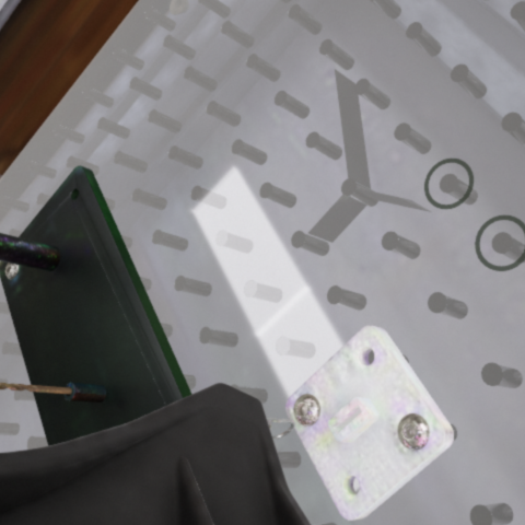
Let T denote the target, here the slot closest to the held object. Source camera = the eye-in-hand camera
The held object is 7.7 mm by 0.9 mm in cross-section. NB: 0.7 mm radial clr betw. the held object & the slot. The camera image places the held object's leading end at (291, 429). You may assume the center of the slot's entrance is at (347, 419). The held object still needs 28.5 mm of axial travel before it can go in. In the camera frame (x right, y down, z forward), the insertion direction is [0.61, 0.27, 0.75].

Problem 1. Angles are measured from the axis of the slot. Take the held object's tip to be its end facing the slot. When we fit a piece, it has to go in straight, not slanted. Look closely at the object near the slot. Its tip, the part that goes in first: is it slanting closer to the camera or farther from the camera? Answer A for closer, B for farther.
A

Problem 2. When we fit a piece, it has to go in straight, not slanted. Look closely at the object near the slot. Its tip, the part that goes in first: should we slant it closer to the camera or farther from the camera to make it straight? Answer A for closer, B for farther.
B

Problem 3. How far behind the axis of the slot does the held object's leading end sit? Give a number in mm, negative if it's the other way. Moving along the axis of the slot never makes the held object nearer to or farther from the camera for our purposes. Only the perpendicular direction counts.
-2.2

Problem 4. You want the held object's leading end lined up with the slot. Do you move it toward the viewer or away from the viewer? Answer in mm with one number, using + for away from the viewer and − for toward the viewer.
2.2

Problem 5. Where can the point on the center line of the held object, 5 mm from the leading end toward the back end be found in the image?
(277, 429)

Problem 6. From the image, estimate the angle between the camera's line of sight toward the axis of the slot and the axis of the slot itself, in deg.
33°

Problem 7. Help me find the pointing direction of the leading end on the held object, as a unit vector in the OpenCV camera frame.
[0.68, 0.26, 0.68]

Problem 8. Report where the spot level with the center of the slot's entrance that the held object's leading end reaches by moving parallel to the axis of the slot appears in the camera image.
(353, 432)
